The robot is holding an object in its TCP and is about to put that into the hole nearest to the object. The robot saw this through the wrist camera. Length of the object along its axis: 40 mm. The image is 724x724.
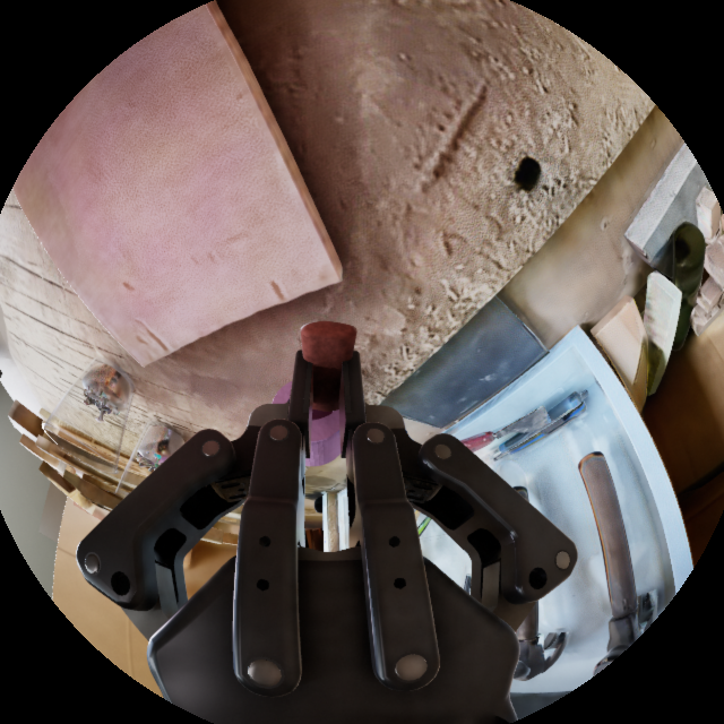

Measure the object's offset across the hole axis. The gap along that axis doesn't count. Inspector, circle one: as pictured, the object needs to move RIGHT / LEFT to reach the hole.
Left
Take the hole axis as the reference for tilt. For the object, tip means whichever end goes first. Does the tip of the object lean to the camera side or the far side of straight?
It leans to the camera side, by 5°.
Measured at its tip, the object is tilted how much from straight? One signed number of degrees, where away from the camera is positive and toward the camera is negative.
-5°
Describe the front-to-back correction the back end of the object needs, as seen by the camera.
Leaning toward the camera
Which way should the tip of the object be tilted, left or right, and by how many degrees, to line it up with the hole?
Right, 2 degrees
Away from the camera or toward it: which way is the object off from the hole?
toward
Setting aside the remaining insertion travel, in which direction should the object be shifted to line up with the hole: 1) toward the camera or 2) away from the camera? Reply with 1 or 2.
2
